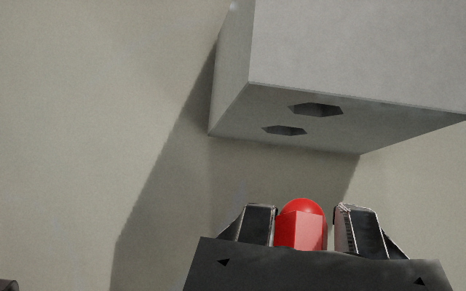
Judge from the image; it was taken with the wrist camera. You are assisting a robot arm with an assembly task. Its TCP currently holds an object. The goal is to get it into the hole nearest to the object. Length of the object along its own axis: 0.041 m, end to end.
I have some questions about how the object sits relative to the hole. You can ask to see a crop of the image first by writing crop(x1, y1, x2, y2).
crop(190, 21, 460, 291)
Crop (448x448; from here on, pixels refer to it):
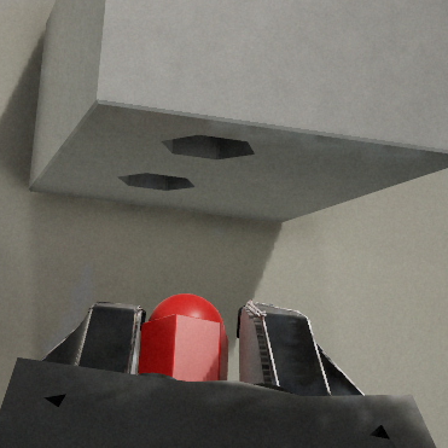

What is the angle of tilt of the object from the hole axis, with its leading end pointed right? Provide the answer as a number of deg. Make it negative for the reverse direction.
-1

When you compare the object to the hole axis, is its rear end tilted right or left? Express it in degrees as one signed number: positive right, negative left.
+1

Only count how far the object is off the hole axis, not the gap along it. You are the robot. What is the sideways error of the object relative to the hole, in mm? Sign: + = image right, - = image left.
-1.9 mm

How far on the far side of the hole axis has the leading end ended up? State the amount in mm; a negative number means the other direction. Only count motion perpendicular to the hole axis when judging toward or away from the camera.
-9.7

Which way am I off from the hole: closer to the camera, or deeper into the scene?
Closer to the camera.

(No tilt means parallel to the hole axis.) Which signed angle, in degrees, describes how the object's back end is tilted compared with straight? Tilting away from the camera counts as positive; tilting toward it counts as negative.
-20°

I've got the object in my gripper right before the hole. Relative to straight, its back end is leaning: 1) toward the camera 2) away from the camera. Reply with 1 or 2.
1

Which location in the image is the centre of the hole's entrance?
(208, 147)

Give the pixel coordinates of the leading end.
(187, 297)

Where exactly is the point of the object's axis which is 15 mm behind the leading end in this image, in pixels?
(182, 377)

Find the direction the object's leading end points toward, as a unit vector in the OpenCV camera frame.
[0.12, -0.86, 0.50]

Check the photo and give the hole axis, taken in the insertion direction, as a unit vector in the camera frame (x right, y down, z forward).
[0.09, -0.98, 0.17]

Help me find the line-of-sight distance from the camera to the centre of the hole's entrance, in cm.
17.8 cm

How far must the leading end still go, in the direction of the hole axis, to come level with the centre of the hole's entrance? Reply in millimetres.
30.2 mm

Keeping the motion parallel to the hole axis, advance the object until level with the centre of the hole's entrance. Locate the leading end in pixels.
(199, 134)
